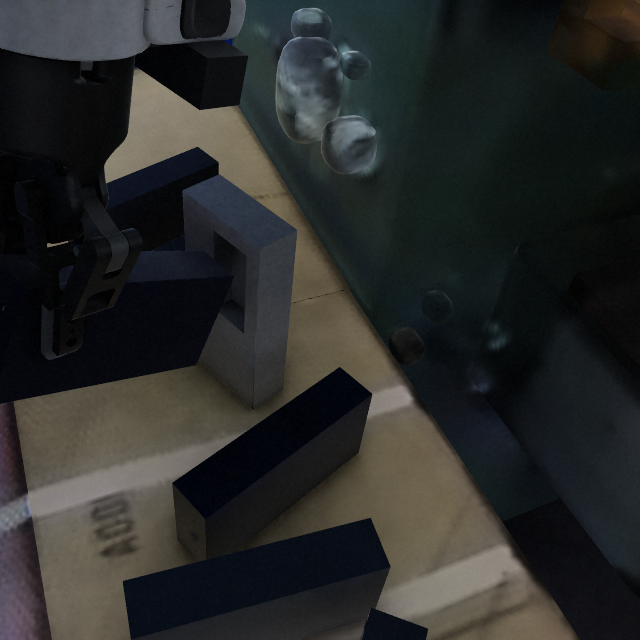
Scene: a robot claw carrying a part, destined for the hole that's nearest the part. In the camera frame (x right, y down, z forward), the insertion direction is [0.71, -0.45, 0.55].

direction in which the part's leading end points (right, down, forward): [0.59, -0.09, 0.80]
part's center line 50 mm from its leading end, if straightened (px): x=140, y=341
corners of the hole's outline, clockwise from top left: x=213, y=230, x=246, y=255, x=244, y=333, x=214, y=308
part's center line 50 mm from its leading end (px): x=144, y=314
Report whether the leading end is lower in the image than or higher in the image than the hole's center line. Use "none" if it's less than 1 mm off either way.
lower
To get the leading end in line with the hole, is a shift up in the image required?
yes
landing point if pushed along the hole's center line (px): x=235, y=288
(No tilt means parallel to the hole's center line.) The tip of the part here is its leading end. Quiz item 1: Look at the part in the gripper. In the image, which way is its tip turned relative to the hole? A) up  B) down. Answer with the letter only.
B
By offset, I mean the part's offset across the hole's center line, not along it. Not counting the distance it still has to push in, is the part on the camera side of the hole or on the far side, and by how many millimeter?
On the camera side, 5 mm.
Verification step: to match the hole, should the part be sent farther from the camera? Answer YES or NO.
YES
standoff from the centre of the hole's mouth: 33 mm
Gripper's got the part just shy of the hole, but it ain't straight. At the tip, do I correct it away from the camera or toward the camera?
Toward
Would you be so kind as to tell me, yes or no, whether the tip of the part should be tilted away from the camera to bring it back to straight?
No
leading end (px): x=199, y=308
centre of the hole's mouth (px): x=229, y=283
